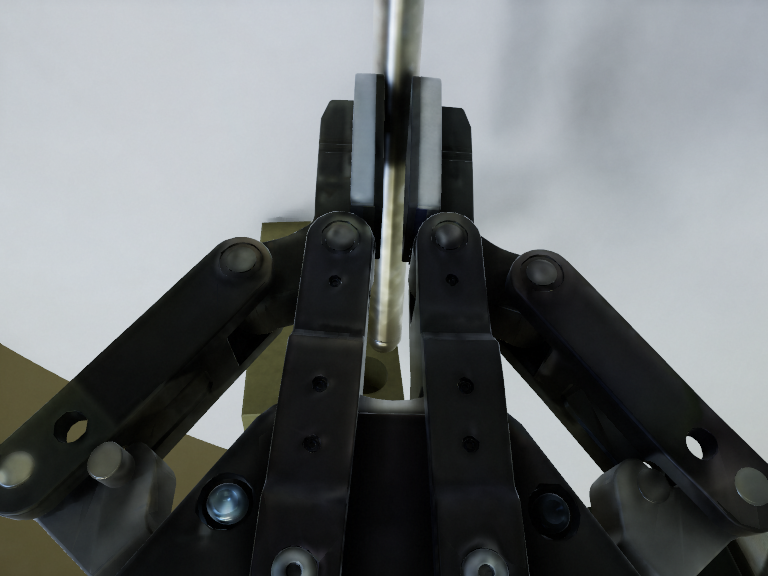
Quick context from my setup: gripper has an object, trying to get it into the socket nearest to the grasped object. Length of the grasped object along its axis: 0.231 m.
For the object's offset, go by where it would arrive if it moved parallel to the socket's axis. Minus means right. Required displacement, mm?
6 mm
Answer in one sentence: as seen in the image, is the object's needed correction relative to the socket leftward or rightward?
Its needed correction is leftward.
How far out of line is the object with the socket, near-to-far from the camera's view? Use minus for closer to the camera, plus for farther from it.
+3 mm
